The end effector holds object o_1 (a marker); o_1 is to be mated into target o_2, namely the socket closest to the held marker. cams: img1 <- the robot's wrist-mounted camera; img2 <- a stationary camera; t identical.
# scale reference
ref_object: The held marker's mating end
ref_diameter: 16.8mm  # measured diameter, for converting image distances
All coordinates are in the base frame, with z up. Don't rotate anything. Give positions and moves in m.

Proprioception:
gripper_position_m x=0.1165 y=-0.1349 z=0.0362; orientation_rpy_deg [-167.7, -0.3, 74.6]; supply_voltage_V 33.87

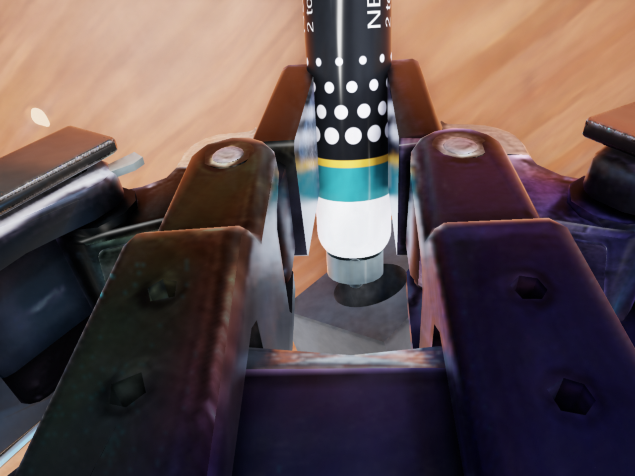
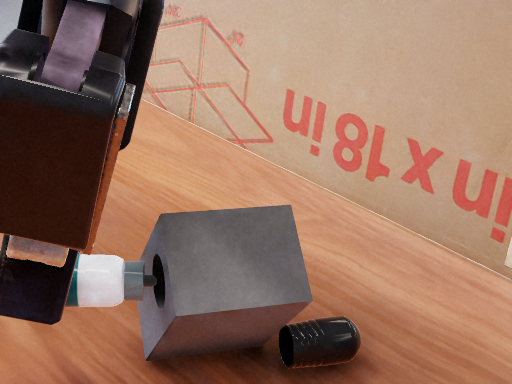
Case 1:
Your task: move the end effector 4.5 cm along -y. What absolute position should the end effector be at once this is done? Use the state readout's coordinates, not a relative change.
x=0.1165 y=-0.1799 z=0.0362
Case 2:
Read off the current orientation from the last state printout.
[-167.7, -0.3, 74.6]
